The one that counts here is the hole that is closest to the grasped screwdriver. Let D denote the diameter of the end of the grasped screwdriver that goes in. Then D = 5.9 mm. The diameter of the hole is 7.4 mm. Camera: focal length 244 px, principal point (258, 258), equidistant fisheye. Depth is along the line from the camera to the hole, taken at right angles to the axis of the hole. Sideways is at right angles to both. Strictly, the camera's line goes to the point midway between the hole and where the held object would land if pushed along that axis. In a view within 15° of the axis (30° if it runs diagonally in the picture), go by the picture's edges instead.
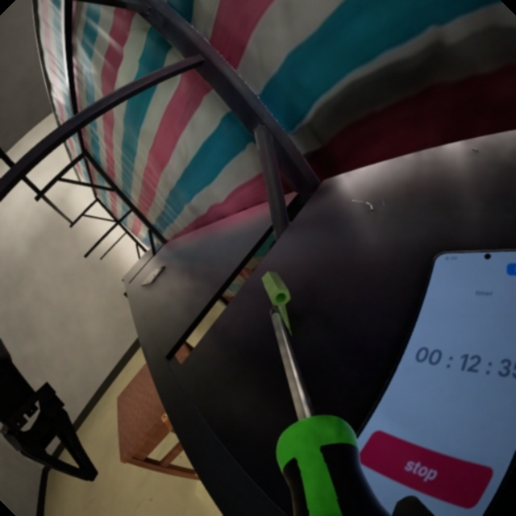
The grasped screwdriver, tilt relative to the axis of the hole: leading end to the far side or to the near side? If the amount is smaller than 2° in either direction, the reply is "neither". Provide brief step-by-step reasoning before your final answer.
If it were straight, the grasped screwdriver would be seen about 35° from end-on
It's seen about 22° from end-on
Its tail end leans 35 - 22 = 13° to the near side, so its leading end points to the far side
So: Far side
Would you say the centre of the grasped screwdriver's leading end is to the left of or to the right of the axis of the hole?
Left
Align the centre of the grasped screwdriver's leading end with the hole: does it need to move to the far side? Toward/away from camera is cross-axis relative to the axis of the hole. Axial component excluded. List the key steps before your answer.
Leading end at (273, 307), hole at (280, 297)
Gap along the axis ≈ 1.6 mm
Pushed straight in, it lands at (272, 306)
Its miss has a component of 3.9 px to the far side
Scale that way ≈ 1.21 px/mm
Offset = 3.9 / 1.21 = 3.2 mm
So: No
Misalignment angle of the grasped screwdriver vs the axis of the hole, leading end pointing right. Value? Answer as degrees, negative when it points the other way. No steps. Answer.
3
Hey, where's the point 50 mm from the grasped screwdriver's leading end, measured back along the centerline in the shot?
(284, 344)
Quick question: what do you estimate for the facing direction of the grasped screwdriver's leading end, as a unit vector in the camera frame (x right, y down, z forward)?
[-0.05, -0.17, 0.98]
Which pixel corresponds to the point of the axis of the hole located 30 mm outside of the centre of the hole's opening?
(294, 322)
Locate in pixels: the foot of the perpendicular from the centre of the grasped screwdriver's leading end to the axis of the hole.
(281, 299)
